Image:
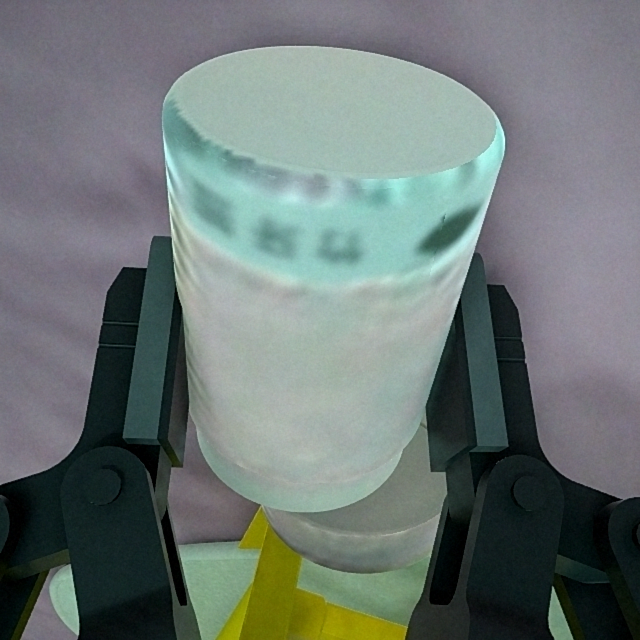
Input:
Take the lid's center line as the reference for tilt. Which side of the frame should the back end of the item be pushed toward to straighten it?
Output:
Left

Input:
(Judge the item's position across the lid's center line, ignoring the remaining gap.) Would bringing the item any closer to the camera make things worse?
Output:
No

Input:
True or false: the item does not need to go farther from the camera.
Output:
True

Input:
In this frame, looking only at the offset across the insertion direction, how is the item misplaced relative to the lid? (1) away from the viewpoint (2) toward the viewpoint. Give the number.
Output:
1

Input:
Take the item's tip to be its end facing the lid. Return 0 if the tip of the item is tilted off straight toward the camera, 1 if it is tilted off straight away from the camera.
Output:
1

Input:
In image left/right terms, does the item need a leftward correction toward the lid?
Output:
No
